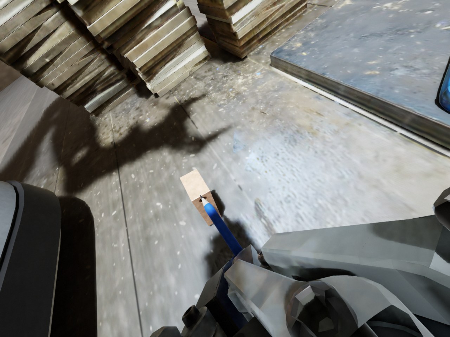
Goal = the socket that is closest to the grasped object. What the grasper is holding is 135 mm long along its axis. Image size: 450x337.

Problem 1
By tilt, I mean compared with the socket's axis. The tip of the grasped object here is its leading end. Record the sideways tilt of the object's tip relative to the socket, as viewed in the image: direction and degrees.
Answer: Left, 4.1°
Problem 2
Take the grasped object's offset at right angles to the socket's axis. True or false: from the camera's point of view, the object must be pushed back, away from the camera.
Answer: True
